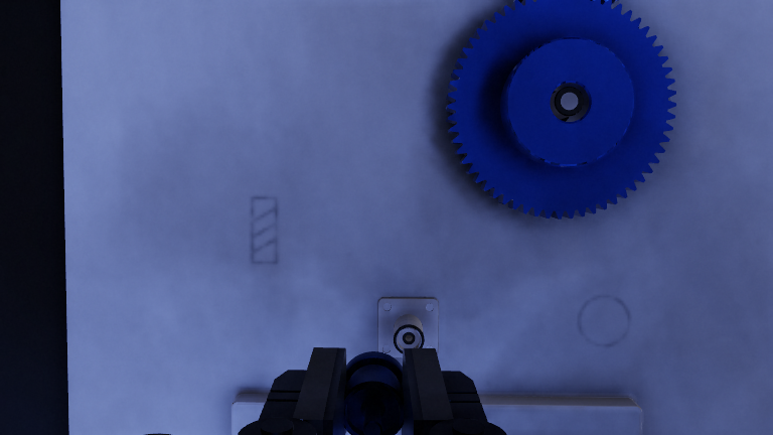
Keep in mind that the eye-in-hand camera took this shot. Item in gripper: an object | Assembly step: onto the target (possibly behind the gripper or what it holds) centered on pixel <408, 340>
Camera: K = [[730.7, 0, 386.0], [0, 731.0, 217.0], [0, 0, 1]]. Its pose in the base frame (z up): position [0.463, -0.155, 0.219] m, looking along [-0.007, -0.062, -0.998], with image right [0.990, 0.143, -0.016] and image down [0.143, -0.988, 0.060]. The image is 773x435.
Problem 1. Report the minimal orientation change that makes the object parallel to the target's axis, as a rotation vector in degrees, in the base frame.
[-8, -2, 0]

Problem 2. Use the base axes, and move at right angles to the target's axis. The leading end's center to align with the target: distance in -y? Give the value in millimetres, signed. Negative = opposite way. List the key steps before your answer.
Move right ≈ 8.3 mm, along [0.99, 0.14, 0.00]
Move down in the image ≈ -1.6 mm, along [0.14, -0.99, 0.00]
y: 8.3 × 0.14 + -1.6 × -0.99 = 2.7 mm
Final answer: -2.7

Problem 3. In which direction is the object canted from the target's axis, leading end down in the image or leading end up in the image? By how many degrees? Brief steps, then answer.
Leading end at [374, 381]
20 mm back along its center line: [372, 424]
If it were straight, that would be at [370, 409]
The difference has a component of 14.5 px down in the image
At about 4.96 px/mm, that's 14.5 / 4.96 = 2.9 mm
Its tail end leans asin(2.9 / 20) = 8° that way, so its leading end points up in the image
Final answer: up, 8°

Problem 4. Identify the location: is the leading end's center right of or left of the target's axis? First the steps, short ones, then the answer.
Leading end at [374, 381], target at [408, 340]
Gap along the axis ≈ 33.6 mm
Pushed straight on, it lands at [378, 345]
Its miss has a component of 30.8 px left
Scale that way ≈ 3.69 px/mm
Offset = 30.8 / 3.69 = 8.3 mm
Final answer: left

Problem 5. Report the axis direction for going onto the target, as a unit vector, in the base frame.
[0.00, 0.00, -1.00]

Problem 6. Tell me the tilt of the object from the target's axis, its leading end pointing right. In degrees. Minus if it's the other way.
-1

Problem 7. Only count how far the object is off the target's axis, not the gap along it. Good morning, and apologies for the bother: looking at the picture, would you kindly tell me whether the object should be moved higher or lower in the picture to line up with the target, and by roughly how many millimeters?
Higher, by 1.6 mm

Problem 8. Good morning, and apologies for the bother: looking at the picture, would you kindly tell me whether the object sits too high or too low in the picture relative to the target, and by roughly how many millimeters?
Too low, by 1.6 mm

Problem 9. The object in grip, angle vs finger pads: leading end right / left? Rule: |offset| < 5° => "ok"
ok

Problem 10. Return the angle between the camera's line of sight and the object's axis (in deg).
25°

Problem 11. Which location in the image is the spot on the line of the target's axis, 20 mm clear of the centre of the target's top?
[410, 358]

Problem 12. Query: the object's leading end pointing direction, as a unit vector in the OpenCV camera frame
[0.00, -0.21, 0.98]

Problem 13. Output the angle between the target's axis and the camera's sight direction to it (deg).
13°
